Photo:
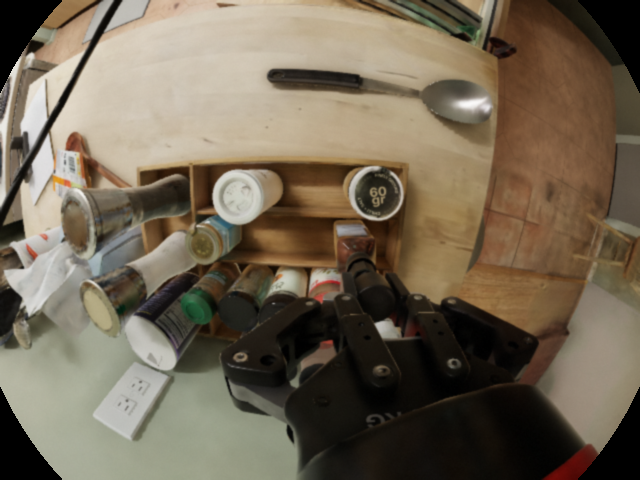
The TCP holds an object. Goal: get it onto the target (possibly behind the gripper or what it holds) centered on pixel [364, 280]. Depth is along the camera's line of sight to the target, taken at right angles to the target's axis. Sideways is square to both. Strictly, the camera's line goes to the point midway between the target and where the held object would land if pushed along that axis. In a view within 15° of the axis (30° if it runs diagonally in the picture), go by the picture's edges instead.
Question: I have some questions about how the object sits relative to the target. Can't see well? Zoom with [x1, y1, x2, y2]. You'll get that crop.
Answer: [320, 220, 420, 320]
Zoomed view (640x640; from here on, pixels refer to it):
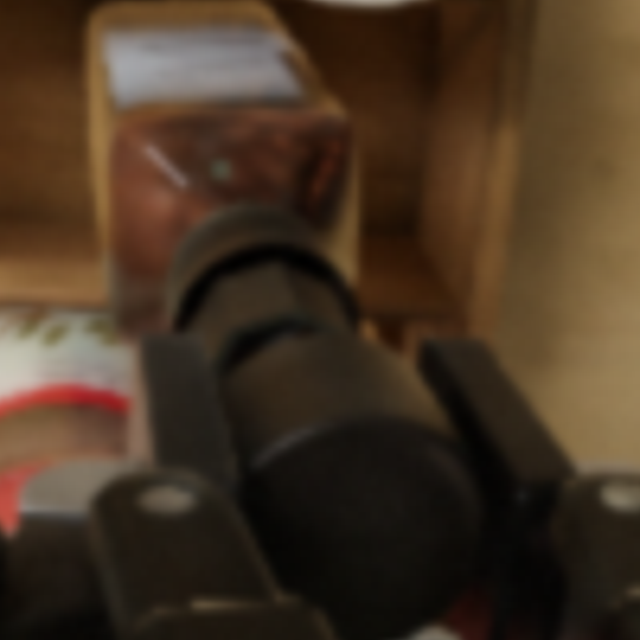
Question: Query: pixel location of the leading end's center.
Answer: [317, 446]
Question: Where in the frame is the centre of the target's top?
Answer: [283, 388]
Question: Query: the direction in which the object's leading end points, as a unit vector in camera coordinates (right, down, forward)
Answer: [0.02, -0.27, 0.96]
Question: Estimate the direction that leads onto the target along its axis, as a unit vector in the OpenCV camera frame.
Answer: [0.02, -0.28, 0.96]
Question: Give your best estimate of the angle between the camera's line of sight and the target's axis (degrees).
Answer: 28 degrees
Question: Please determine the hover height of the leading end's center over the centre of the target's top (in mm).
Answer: 30.0 mm
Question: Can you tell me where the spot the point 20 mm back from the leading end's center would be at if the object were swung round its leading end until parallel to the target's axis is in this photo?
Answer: [352, 546]
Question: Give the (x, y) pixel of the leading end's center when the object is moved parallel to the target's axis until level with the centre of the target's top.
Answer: [276, 330]
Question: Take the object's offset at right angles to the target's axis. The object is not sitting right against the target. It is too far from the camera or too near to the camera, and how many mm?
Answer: Too near to the camera, by 7.9 mm.
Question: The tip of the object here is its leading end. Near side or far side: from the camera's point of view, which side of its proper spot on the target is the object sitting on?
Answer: Near side
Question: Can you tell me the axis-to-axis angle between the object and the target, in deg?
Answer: 1 degree
